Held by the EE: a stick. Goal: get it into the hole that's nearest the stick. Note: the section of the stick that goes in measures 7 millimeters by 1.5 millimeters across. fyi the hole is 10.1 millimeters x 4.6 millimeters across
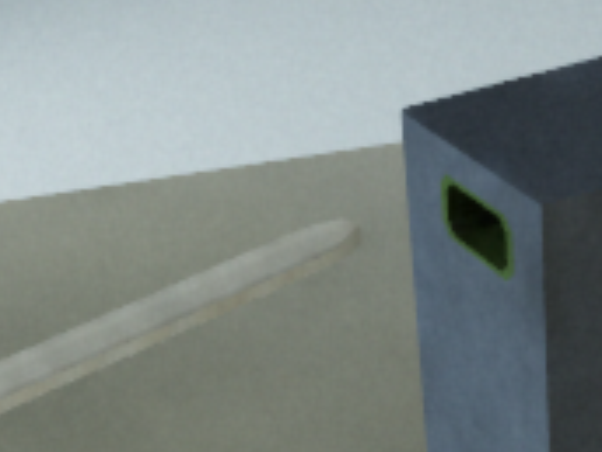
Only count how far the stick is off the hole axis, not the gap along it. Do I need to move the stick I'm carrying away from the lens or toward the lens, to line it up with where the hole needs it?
I need to move it away from the lens.
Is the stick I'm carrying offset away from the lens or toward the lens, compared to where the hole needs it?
It's offset toward the lens.
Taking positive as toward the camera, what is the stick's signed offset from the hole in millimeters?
+2.4 mm
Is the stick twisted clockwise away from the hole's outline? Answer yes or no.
No
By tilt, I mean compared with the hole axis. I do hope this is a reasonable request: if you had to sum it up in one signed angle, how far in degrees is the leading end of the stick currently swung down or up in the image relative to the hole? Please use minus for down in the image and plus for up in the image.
+8°
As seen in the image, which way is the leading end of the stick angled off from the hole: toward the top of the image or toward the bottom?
top
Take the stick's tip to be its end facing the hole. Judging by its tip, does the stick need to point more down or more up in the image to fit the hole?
down
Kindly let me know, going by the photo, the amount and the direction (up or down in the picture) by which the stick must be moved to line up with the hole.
Down, 2.2 mm
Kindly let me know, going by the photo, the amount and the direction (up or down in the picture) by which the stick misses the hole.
Up, 2.2 mm
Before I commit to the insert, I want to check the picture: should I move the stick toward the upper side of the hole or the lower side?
Move it toward the lower side in the picture.
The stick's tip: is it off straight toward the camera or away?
Away, by 5°.
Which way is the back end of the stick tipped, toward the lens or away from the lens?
Toward the lens
